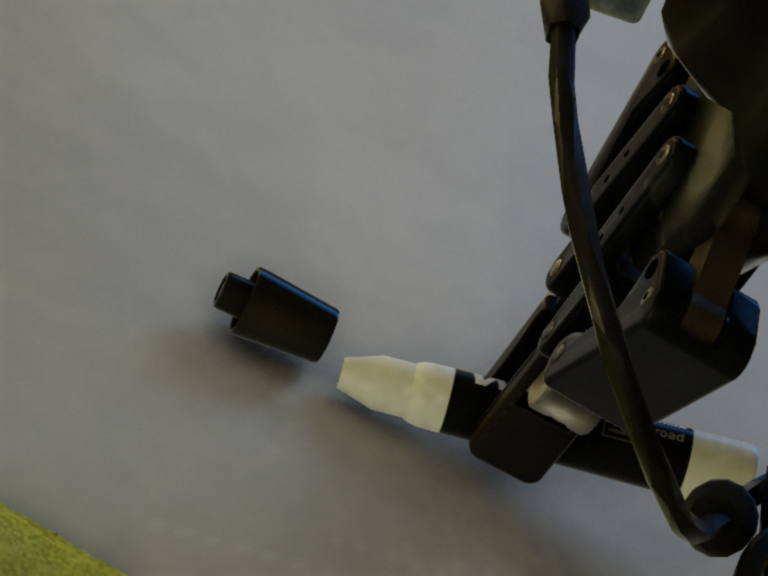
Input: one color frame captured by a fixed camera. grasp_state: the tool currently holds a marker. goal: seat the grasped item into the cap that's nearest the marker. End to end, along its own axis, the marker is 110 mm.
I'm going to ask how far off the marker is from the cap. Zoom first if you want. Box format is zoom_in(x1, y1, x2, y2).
zoom_in(230, 200, 530, 500)
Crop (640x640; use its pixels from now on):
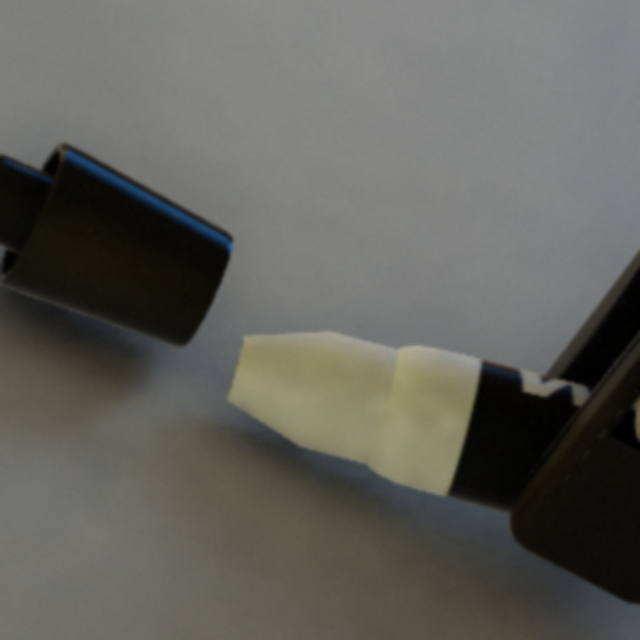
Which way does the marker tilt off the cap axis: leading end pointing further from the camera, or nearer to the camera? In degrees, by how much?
further, 7.8°
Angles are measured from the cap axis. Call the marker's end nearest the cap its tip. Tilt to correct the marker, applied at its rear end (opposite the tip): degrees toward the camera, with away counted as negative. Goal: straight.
-7.8°
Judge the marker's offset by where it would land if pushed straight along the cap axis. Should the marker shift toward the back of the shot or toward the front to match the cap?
Toward the back
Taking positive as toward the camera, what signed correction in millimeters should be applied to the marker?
-4.0 mm
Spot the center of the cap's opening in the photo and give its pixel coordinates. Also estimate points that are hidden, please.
(204, 290)
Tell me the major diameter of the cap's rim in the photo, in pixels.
120 px
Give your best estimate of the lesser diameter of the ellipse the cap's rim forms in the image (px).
18 px
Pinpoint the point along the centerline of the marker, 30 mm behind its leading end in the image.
(474, 431)
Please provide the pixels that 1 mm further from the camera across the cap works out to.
1.2
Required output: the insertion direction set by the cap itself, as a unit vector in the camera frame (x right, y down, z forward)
[-0.90, -0.41, -0.16]
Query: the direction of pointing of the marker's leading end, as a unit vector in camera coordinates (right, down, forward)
[-0.97, -0.26, -0.03]
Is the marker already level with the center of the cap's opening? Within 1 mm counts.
no
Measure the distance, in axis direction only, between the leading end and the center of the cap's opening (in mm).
6.8 mm
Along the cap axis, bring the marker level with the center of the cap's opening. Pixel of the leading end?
(185, 345)
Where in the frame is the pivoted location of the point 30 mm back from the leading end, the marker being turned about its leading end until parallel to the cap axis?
(456, 467)
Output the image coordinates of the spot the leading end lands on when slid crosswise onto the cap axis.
(254, 313)
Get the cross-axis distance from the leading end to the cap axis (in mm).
8.1 mm
